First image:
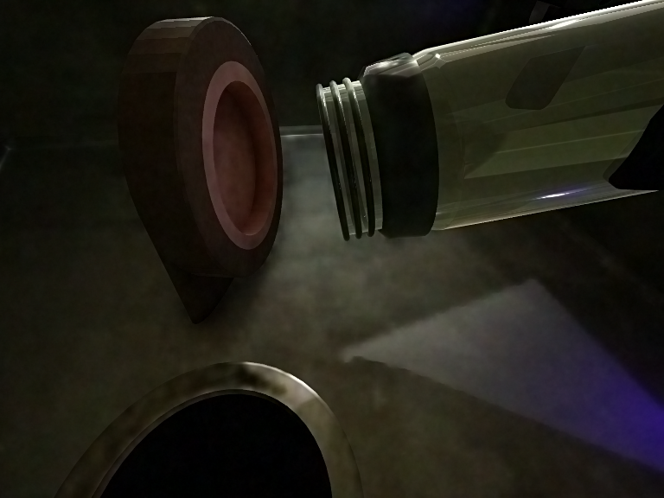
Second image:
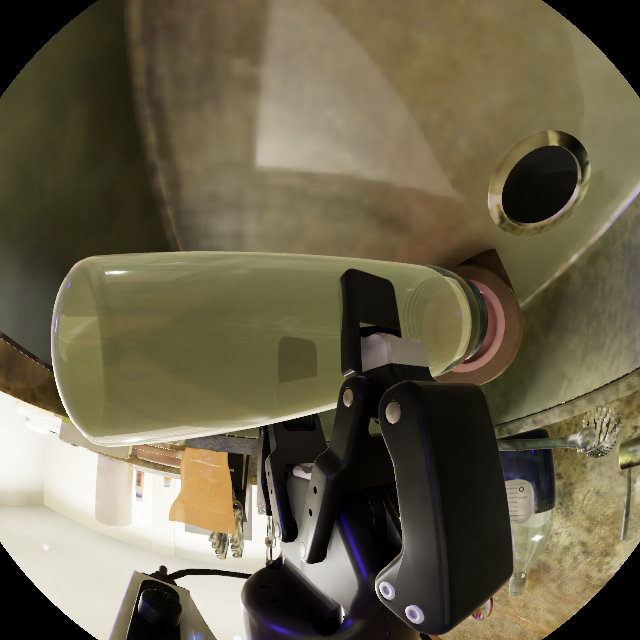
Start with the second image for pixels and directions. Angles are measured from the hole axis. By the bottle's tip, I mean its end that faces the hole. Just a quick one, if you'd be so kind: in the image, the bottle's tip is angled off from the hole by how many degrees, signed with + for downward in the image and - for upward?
-12°
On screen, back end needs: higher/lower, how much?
Higher, 12°
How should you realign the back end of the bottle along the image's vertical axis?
Tilt it up
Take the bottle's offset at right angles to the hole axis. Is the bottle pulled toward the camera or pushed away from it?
pulled
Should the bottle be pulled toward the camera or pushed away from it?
pushed
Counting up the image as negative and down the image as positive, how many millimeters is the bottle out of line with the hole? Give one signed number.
-2.4 mm
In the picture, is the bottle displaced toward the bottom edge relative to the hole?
No
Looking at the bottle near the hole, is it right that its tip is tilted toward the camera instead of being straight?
Yes
